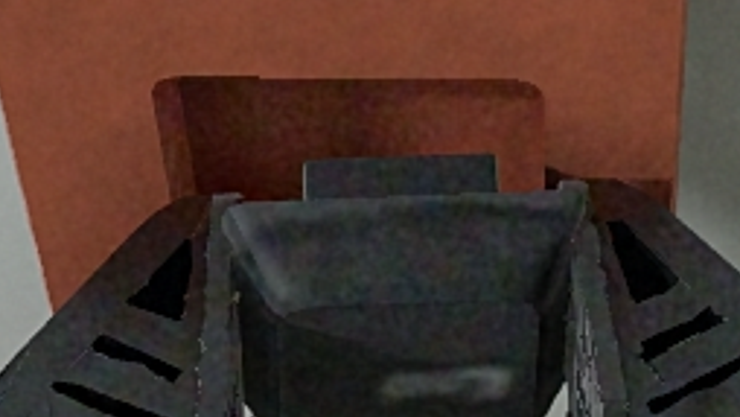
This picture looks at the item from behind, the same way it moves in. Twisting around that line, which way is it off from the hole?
Clockwise.
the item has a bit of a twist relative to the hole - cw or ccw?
cw
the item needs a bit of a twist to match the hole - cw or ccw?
ccw
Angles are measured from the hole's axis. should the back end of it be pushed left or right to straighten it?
left
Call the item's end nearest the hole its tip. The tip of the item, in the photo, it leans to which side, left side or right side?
left
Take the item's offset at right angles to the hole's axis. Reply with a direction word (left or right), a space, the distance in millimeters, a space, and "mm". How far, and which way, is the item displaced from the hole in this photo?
right 2.3 mm
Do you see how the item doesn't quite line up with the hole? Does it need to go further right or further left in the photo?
It needs to go further left.
